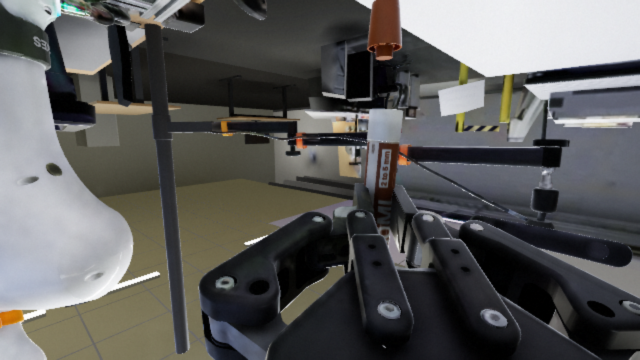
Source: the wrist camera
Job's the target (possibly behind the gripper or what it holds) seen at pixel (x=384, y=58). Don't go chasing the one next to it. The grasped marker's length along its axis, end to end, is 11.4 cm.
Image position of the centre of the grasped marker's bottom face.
(386, 109)
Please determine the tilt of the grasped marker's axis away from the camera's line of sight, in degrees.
86.6°
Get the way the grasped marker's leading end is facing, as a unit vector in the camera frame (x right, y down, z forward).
[0.05, -0.98, -0.19]
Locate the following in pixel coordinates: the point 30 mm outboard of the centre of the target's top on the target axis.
(382, 113)
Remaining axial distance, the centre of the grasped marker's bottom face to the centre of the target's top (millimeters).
28 mm
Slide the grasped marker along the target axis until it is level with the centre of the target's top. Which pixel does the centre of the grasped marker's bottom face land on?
(387, 54)
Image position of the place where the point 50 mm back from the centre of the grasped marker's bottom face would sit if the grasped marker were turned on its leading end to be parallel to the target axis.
(383, 200)
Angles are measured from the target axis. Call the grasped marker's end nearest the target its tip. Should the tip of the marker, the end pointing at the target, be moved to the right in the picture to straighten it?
No
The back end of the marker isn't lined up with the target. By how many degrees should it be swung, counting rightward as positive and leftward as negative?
+3.7°
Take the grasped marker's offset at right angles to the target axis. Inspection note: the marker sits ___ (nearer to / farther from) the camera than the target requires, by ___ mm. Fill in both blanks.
Nearer to, 7 mm
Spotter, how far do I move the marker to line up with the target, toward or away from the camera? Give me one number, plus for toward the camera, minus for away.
-7 mm
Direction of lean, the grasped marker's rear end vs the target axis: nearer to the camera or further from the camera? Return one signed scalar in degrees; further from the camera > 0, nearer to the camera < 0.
1.0
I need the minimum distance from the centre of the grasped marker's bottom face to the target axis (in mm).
8 mm
